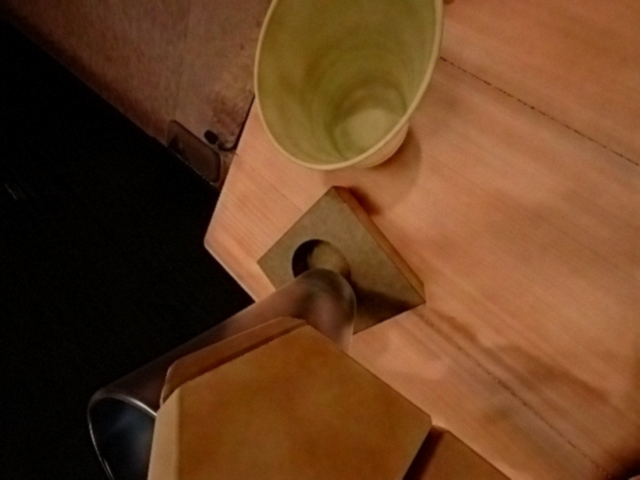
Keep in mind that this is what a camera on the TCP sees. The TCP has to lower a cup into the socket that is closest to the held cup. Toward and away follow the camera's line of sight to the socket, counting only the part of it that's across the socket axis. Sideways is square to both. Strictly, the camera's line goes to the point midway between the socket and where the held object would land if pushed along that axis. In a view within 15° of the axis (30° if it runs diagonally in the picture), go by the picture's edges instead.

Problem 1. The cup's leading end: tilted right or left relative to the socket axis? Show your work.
Leading end at (324,296)
20 mm back along its center line: (314,312)
If it were straight, that would be at (312,311)
The difference has a component of 2.0 px right
At about 1.56 px/mm, that's 2.0 / 1.56 = 1.3 mm
Its tail end leans asin(1.3 / 20) = 4° that way, so its leading end points left
=> Left
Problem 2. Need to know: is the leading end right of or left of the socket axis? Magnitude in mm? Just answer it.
Right, 17.6 mm
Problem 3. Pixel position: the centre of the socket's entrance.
(319,271)
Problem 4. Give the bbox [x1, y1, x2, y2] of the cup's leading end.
[296, 267, 356, 324]
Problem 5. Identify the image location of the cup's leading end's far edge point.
(307,313)
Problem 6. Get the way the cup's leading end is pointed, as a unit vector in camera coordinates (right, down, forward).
[0.35, -0.23, 0.91]
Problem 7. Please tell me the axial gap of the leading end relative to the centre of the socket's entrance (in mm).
20.1 mm
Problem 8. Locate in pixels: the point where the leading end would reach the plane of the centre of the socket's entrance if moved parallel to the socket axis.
(334,285)
